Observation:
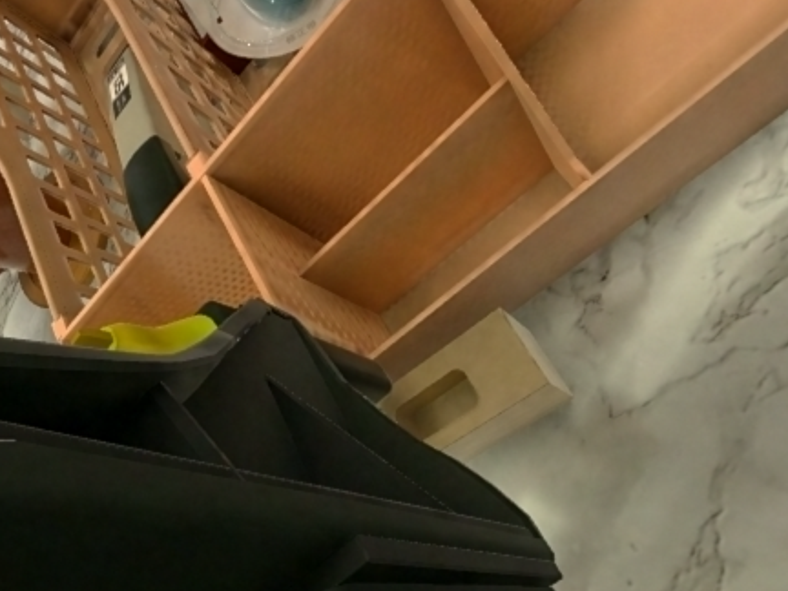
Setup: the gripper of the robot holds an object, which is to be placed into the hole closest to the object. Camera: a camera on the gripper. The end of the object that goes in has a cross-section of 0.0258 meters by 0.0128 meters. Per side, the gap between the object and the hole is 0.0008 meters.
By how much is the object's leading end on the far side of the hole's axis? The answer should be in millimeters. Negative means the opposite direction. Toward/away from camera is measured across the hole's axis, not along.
17
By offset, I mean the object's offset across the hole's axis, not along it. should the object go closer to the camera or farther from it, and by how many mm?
closer to the camera, 17 mm
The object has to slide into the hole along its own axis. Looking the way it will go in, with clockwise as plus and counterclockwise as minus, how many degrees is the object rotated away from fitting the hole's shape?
-5°
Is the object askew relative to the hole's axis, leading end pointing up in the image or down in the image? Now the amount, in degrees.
Up, 1°
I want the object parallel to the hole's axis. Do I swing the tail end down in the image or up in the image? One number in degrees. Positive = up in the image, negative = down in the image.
1
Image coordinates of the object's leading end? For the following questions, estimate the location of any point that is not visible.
(360, 398)
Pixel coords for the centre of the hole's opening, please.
(435, 407)
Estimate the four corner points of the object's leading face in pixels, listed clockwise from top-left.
(324, 407), (378, 358), (399, 389), (341, 437)
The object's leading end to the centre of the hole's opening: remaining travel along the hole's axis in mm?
17 mm
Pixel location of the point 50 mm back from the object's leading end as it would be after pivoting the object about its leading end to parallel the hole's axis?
(258, 373)
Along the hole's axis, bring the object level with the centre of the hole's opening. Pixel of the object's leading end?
(385, 404)
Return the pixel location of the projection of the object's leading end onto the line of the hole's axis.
(412, 400)
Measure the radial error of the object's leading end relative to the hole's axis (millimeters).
18 mm
